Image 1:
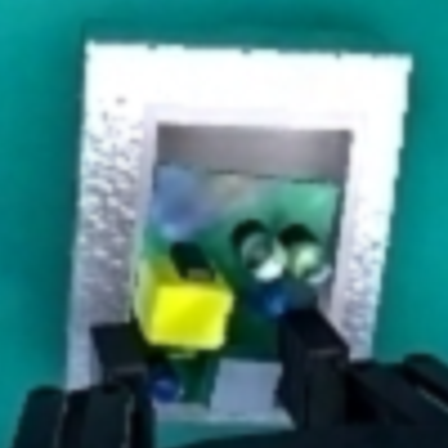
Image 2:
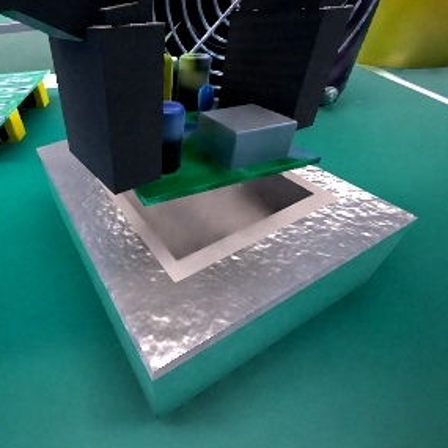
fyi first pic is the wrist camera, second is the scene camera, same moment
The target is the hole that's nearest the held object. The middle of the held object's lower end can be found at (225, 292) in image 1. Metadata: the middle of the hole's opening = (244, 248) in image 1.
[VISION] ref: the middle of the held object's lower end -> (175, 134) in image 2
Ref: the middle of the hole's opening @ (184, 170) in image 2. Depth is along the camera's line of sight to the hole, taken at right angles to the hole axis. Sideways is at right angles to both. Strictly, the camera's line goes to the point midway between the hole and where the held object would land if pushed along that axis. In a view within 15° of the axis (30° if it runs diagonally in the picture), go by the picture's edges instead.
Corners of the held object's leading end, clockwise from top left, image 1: (156, 162), (338, 183), (286, 407), (112, 395)
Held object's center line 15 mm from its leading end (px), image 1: (244, 323)
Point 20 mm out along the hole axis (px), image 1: (261, 288)
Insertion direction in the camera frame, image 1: [0.01, -0.20, 0.98]
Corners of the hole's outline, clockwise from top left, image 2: (89, 153), (188, 121), (314, 193), (176, 261)
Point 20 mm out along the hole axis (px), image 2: (187, 100)
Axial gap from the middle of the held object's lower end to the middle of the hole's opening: 0.014 m
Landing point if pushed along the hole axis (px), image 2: (174, 183)
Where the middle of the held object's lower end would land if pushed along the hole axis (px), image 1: (215, 263)

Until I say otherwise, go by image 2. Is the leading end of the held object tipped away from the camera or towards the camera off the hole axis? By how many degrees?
Towards, 4.8 degrees

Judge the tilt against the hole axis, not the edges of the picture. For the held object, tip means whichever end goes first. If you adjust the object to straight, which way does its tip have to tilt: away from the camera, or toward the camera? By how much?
Away from the camera, 4.8 degrees

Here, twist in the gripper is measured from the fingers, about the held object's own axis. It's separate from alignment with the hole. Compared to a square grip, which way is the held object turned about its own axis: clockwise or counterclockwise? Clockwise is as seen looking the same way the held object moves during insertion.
Clockwise

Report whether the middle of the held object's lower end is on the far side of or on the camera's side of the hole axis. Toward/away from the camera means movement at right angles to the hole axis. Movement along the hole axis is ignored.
Camera's side

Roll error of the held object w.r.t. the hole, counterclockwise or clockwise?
Clockwise

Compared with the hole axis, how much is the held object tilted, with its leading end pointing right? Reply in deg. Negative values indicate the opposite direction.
-2.7

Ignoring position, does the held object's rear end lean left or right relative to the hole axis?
Right

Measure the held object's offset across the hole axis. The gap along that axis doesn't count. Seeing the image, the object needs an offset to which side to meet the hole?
The right

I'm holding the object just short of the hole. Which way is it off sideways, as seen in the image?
Left.

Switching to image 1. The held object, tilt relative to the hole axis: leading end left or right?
Left

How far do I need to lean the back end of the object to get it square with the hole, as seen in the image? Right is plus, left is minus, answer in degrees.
-5.5°
